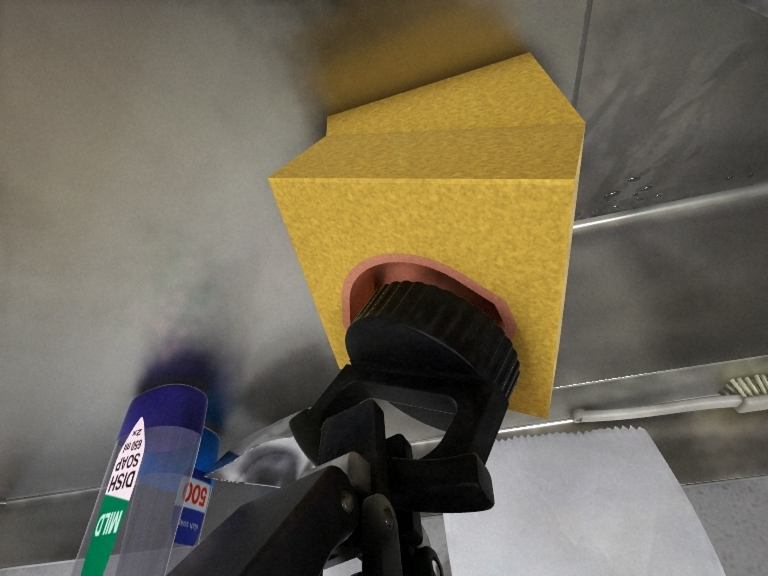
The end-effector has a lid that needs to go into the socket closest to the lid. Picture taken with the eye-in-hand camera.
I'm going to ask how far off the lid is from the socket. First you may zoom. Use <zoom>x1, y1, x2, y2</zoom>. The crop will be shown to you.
<zoom>180, 70, 610, 500</zoom>
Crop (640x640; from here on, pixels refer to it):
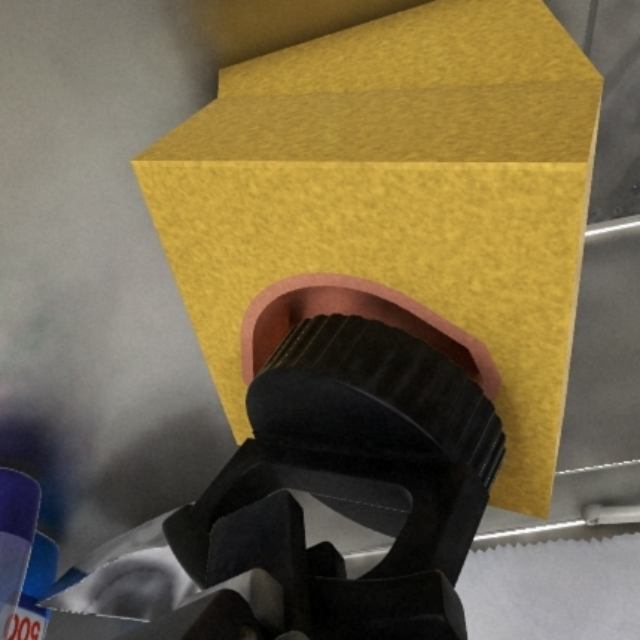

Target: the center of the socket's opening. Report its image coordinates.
(355, 380)

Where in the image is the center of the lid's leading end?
(384, 405)

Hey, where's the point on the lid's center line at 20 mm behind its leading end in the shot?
(352, 460)

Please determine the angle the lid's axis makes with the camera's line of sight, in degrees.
57

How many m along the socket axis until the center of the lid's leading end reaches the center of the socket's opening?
0.0076 m

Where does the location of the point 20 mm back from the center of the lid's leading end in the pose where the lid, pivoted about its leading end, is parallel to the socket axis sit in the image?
(361, 459)

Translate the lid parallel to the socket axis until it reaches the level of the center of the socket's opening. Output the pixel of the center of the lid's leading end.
(393, 387)

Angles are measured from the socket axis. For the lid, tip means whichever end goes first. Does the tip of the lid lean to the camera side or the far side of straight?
It leans to the camera side, by 7°.

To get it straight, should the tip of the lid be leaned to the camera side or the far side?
Lean it 7° to the far side.

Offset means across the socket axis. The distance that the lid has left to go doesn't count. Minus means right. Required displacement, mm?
10.9 mm

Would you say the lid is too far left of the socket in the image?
No

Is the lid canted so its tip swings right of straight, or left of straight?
Right

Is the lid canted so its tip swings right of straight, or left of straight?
Right

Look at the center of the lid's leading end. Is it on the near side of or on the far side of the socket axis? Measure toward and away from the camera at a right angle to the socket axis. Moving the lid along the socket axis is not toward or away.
near side

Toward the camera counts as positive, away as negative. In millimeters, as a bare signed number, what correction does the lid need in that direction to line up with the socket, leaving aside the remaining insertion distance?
-4.7

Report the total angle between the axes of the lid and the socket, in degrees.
9
